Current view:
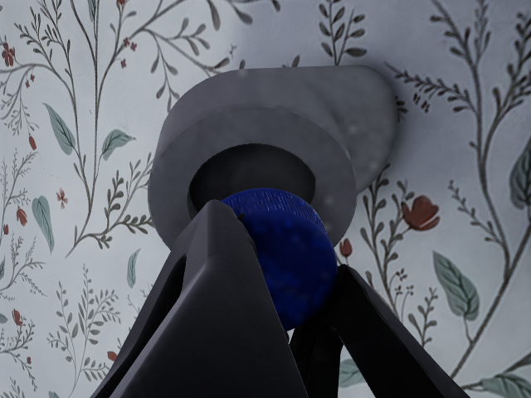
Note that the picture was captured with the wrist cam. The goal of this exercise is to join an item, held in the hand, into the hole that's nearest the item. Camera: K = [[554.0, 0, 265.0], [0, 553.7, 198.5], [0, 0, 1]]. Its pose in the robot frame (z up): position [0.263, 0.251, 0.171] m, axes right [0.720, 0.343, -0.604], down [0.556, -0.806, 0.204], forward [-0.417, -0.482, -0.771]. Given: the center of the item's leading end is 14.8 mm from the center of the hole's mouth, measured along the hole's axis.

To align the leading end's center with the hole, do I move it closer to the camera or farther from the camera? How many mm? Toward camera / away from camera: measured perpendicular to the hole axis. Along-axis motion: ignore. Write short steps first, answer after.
Leading end at (260, 250), hole at (253, 203)
Gap along the axis ≈ 14.8 mm
Pushed straight in, it lands at (257, 213)
Its miss has a component of 10.5 px farther from the camera
Scale that way ≈ 3.44 px/mm
Offset = 10.5 / 3.44 = 3.1 mm
So: 3.1 mm closer
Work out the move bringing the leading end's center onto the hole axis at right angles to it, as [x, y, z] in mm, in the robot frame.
[-1.3, 2.6, 1.2]
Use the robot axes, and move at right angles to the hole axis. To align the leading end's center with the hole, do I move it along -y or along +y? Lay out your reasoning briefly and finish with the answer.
Move right ≈ -0.6 mm, along [0.67, 0.39, -0.63]
Move farther from the camera ≈ -3.1 mm, along [0.29, -0.92, -0.27]
y: -0.6 × 0.39 + -3.1 × -0.92 = 2.6 mm
So: +y
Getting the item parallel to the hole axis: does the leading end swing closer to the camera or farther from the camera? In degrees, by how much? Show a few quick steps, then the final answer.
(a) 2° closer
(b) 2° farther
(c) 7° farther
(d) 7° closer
Leading end at (260, 250)
10 mm back along its center line: (266, 273)
If it were straight, that would be at (262, 279)
The difference has a component of 5.0 px closer to the camera
At about 3.73 px/mm, that's 5.0 / 3.73 = 1.3 mm
Its tail end leans asin(1.3 / 10) = 7° that way, so its leading end points farther from the camera
So: d
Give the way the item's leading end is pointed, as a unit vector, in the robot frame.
[-0.71, -0.16, -0.69]
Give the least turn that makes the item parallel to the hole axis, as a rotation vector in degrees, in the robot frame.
[7, -3, -6]
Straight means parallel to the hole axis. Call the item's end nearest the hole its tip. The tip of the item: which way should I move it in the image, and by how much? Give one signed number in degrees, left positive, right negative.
-6°
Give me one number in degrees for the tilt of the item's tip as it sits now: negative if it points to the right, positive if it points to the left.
+6°
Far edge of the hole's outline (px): (257, 255)
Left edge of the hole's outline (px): (187, 208)
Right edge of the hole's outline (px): (319, 198)
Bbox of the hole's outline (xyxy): [187, 143, 319, 255]
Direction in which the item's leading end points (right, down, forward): [-0.15, -0.40, 0.90]
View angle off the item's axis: 30°
